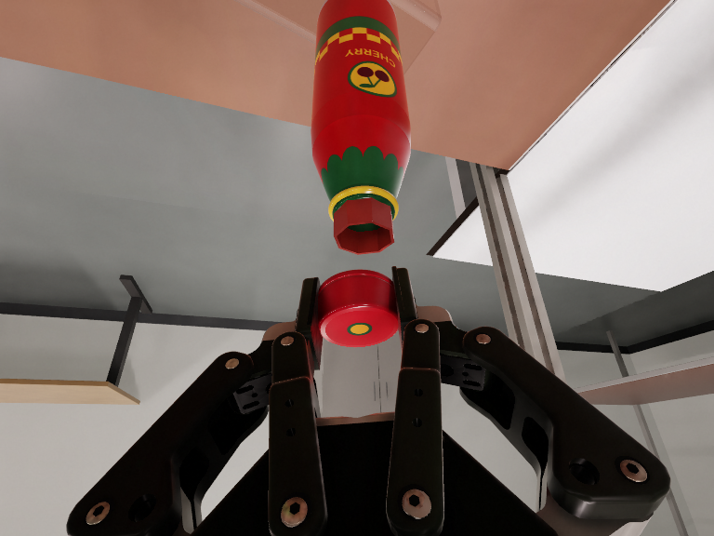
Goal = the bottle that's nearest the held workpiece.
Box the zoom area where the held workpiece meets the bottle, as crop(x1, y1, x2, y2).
crop(280, 190, 440, 350)
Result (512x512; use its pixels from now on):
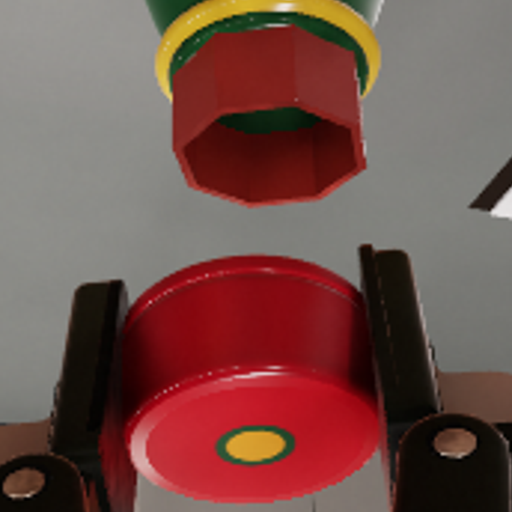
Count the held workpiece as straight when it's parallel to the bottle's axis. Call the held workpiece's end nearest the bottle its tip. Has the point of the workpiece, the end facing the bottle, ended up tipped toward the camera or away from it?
Away from it
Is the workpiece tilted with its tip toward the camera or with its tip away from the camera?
It's tilted 11.2° with its tip away from the camera.
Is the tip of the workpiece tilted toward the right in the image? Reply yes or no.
no
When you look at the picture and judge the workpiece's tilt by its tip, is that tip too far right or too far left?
The tip is too far left.
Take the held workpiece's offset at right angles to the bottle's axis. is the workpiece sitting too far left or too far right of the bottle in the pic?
too far left
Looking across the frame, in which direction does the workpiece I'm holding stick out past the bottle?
To the left.
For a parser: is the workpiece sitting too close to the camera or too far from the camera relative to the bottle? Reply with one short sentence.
It is too far from the camera.
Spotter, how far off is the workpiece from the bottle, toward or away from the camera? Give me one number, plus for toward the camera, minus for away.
-1.8 mm
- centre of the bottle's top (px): [271, 157]
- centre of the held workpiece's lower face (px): [246, 330]
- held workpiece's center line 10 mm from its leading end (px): [251, 389]
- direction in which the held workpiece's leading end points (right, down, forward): [-0.06, -0.77, 0.64]
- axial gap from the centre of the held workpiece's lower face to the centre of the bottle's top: 27.9 mm
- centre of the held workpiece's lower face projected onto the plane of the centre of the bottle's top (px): [243, 165]
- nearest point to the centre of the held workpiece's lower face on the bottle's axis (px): [277, 324]
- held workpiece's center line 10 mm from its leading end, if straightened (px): [248, 395]
